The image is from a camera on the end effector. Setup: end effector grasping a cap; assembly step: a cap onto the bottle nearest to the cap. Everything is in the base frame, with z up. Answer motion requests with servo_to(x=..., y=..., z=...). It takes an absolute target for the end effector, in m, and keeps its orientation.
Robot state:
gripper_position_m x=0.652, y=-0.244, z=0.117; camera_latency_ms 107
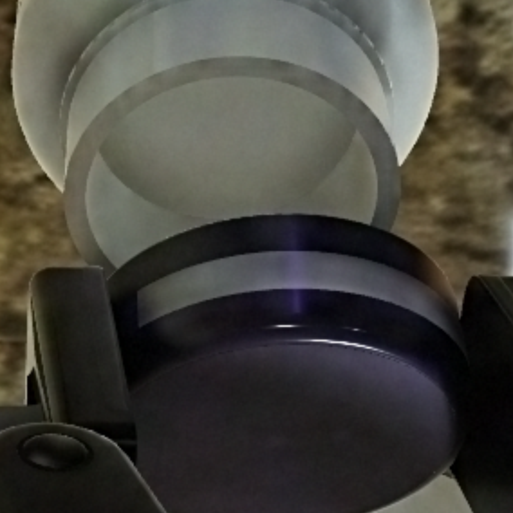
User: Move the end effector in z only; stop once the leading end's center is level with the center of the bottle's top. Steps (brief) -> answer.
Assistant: Now at x=0.652, y=-0.244, z=0.117
Move by x=0.000, y=0.000, z=-0.008
x: 0.652 + 0.000 = 0.652
y: -0.244 + 0.000 = -0.244
z: 0.117 - 0.008 = 0.109
Final answer: servo_to(x=0.652, y=-0.244, z=0.109)
